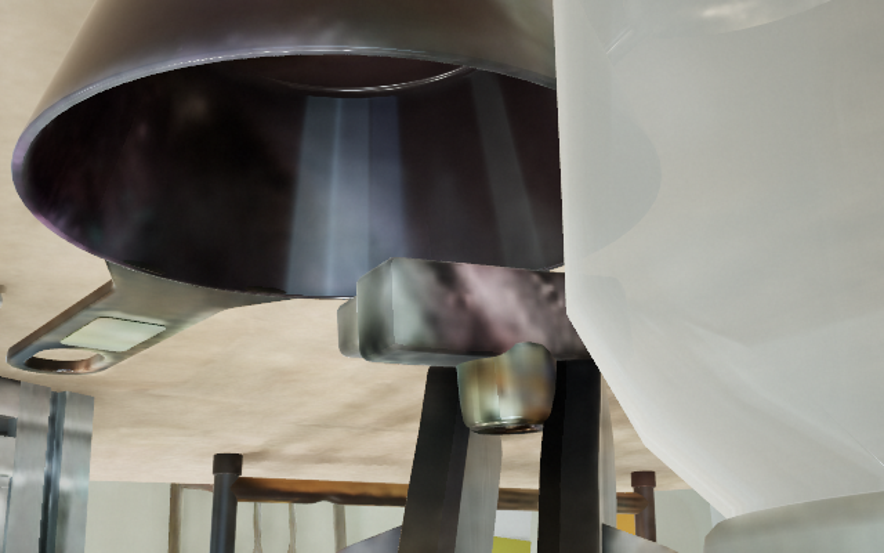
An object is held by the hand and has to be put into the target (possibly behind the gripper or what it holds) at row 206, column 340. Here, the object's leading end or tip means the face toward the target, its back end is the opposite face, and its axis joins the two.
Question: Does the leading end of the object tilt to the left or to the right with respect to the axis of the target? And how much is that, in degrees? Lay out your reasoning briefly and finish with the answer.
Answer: Leading end at x=473, y=289
20 mm back along its center line: x=485, y=432
If it were straight, that would be at x=478, y=432
The difference has a component of 7.7 px to the right
At about 7.42 px/mm, that's 7.7 / 7.42 = 1.0 mm
Its back end leans asin(1.0 / 20) = 3° that way, so its leading end points to the left
Answer: 3° left
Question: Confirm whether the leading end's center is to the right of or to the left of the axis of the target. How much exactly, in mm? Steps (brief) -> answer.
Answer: Leading end at x=473, y=289, target at x=340, y=206
Gap along the axis ≈ 13.1 mm
Pushed straight in, it lands at x=470, y=202
Its miss has a component of 129.9 px to the right
Scale that way ≈ 6.95 px/mm
Offset = 129.9 / 6.95 = 18.7 mm
Answer: 18.7 mm right
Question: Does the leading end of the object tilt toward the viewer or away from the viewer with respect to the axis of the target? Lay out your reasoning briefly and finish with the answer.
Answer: Leading end at x=473, y=289
20 mm back along its center line: x=485, y=432
If it were straight, that would be at x=478, y=432
The difference has a component of 1.2 px away from the viewer
At about 1.36 px/mm, that's 1.2 / 1.36 = 0.9 mm
Its back end leans asin(0.9 / 20) = 3° that way, so its leading end points toward the viewer
Answer: toward
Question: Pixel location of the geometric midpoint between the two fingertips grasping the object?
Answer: x=524, y=403
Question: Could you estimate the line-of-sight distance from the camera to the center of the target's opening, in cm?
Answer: 15.4 cm
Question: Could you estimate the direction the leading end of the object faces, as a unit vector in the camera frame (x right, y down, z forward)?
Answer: [-0.08, -0.96, 0.27]
